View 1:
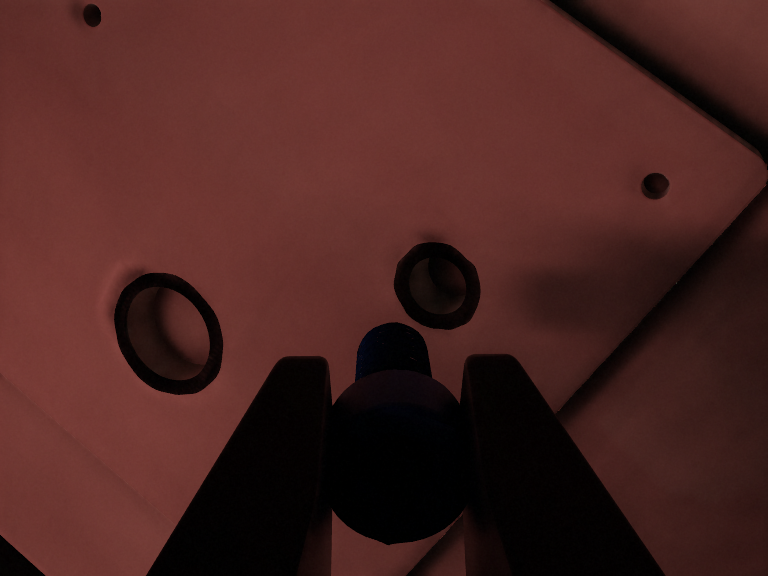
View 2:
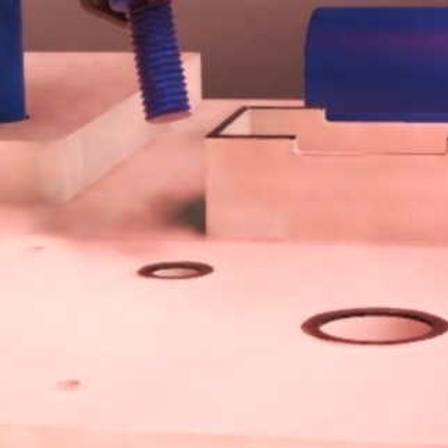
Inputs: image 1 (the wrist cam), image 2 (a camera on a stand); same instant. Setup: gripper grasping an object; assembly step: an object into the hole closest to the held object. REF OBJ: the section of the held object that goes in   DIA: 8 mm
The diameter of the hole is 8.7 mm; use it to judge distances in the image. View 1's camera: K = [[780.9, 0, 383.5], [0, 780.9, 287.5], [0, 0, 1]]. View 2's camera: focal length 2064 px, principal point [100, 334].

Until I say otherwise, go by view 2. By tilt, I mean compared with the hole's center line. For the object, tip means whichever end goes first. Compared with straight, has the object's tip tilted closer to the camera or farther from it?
Closer to the camera.
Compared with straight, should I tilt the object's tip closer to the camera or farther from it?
Farther from the camera.
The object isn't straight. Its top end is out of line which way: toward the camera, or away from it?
away
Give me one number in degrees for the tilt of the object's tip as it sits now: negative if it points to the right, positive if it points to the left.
-9°
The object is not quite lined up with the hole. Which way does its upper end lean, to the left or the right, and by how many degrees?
To the left, 9°
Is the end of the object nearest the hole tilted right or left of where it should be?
right
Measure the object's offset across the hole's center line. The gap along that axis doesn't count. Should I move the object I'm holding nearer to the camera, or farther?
I should move it nearer.
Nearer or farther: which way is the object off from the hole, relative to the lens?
Farther
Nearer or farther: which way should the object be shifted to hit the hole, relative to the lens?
Nearer
